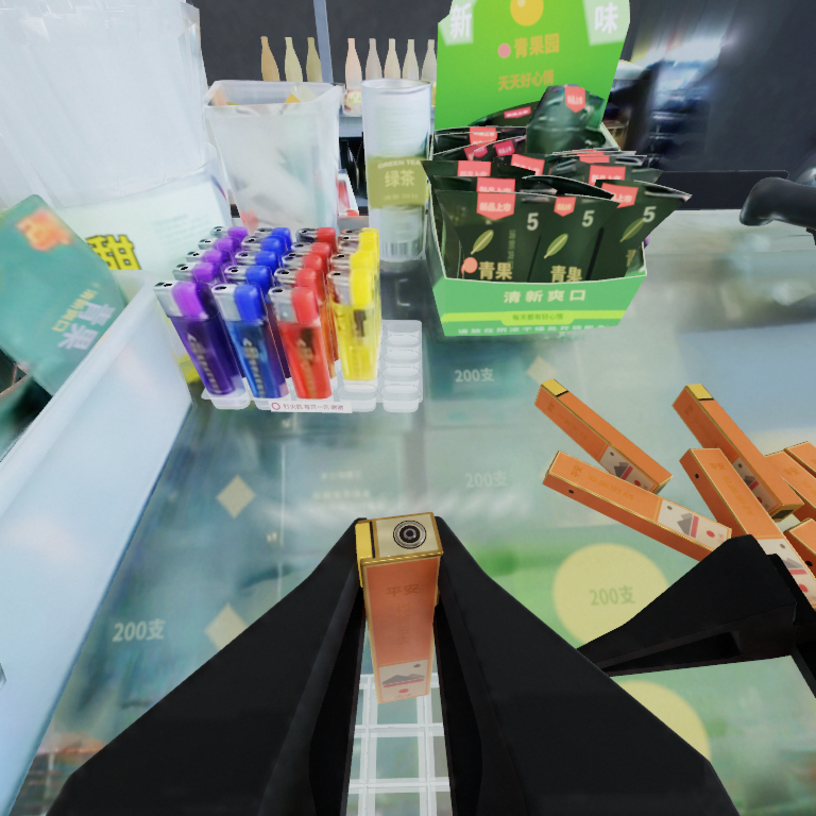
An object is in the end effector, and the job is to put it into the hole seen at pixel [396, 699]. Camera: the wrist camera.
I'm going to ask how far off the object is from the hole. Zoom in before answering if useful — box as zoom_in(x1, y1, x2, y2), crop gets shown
zoom_in(350, 550, 530, 730)
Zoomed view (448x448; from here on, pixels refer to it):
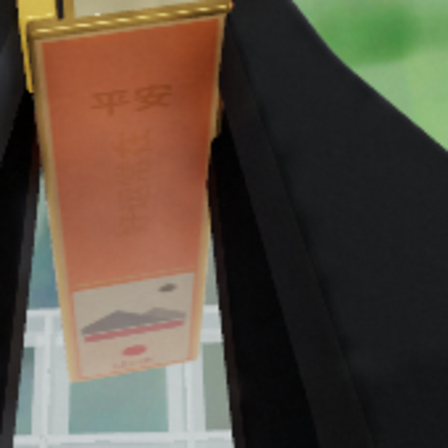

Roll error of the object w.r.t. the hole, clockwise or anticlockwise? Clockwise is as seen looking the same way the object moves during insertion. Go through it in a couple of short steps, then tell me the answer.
Across its leading end, its midline runs from (64,336) to (192,314)
Matched to the hole, that would run from (64,327) to (193,322)
So it's rolled about 7° anticlockwise
=> anticlockwise

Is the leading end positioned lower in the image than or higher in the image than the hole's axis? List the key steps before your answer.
Leading end at (129,324), hole at (117,373)
Gap along the axis ≈ 3.7 mm
Pushed straight in, it lands at (129,330)
Its miss has a component of 42.6 px toward the top of the picture
Scale that way ≈ 8.87 px/mm
Offset = 42.6 / 8.87 = 4.8 mm
=> higher

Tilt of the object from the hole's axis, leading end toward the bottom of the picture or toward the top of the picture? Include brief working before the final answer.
Leading end at (129,324)
50 mm back along its center line: (125,141)
If it were straight, that would be at (129,220)
The difference has a component of 80.9 px toward the top of the picture
At about 10.66 px/mm, that's 80.9 / 10.66 = 7.6 mm
Its back end leans asin(7.6 / 50) = 9° that way, so its leading end points toward the bottom of the picture
=> down
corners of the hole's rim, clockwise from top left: (51,318), (181,313), (187,430), (48,436)
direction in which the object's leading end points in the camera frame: [0.00, 0.79, 0.61]
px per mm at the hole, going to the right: 7.4
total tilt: 9 degrees
